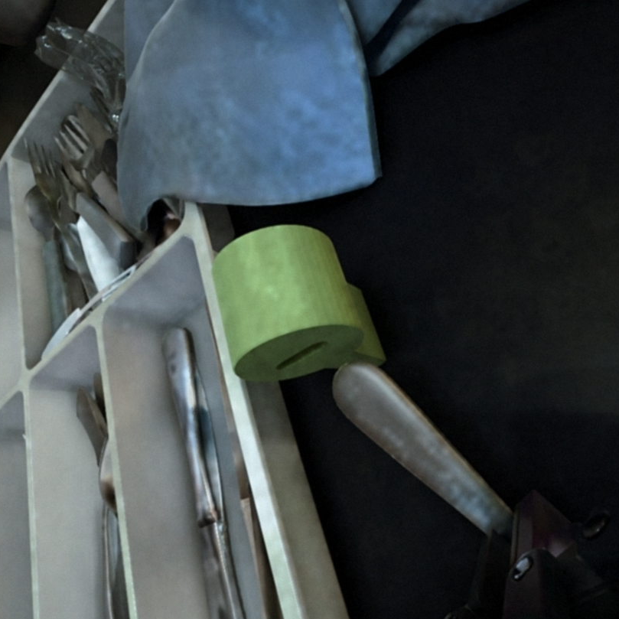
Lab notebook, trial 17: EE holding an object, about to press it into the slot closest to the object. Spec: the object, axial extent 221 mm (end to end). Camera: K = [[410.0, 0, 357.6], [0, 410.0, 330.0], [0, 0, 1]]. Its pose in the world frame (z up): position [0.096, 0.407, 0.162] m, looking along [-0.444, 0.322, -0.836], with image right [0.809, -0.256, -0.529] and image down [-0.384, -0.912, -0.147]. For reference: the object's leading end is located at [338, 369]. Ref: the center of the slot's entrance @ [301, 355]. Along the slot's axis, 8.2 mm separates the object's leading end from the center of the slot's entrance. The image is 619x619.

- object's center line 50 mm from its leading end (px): [451, 477]
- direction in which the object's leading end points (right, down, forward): [-0.71, -0.65, 0.27]
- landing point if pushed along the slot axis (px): [332, 348]
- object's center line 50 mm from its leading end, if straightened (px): [387, 522]
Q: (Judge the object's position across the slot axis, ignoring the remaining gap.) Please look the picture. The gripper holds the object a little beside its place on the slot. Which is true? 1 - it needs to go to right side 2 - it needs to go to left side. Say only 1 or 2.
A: 2
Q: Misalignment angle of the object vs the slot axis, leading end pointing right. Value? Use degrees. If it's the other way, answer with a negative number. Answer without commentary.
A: -27.4
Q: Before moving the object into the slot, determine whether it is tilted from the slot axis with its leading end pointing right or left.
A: left
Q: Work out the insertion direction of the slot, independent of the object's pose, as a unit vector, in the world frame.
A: [-0.07, 1.00, 0.00]
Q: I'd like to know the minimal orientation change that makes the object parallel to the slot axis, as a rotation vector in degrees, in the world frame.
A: [-15, -1, -23]
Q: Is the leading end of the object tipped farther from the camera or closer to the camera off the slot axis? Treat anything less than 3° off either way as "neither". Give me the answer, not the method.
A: neither
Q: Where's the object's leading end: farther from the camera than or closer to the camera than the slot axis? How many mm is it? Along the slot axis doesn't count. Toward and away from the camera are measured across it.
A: farther, 1.6 mm
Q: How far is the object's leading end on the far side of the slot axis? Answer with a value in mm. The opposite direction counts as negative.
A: 1.6
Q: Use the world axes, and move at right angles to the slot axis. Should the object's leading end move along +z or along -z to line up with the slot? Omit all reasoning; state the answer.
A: +z
